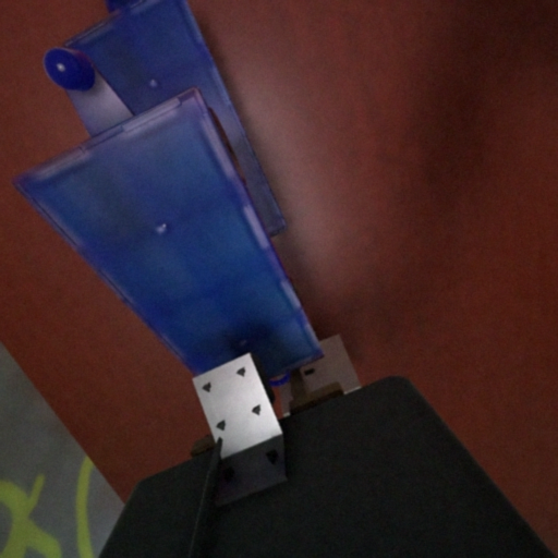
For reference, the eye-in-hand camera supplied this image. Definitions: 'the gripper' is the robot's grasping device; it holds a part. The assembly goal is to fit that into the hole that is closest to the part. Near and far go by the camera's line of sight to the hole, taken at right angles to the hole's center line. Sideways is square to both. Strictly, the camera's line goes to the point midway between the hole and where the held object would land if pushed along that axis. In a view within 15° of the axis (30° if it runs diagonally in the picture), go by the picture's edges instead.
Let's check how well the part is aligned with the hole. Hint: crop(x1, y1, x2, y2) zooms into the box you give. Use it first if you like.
crop(210, 300, 360, 450)
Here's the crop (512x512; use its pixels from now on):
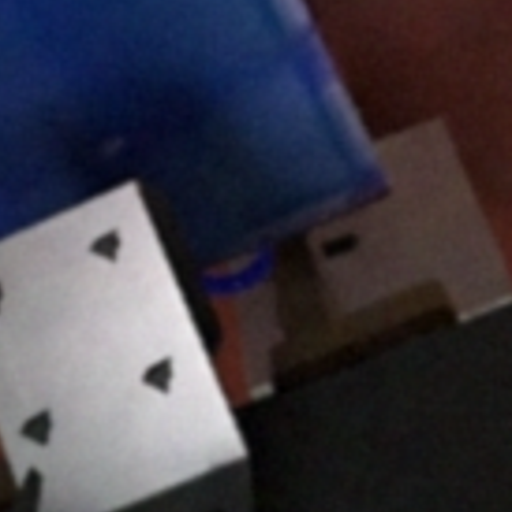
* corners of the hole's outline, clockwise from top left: (261, 266), (349, 234), (353, 249), (264, 281)
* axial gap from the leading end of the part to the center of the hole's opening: 17.2 mm
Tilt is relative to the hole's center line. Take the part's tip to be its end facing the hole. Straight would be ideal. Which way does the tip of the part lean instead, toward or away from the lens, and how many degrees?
Toward the lens, 2°
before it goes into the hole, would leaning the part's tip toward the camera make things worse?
yes
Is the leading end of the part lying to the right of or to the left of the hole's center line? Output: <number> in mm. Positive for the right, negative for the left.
-14.6
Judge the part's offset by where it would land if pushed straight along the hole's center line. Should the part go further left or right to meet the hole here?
right
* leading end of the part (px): (244, 286)
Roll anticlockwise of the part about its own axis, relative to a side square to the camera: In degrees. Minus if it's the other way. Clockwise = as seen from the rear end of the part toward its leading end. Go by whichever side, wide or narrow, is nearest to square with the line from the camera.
-19
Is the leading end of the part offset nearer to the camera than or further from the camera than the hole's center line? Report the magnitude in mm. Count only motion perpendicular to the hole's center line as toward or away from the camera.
9.8 mm nearer
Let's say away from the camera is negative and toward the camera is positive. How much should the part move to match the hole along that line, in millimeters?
-9.8 mm
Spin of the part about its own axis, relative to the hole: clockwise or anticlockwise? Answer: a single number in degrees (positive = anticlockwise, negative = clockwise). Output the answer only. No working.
1
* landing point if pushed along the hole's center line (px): (272, 328)
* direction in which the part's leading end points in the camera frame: [0.37, 0.75, 0.55]
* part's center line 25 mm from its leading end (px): (196, 215)
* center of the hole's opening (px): (307, 258)
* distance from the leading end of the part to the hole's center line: 17.5 mm
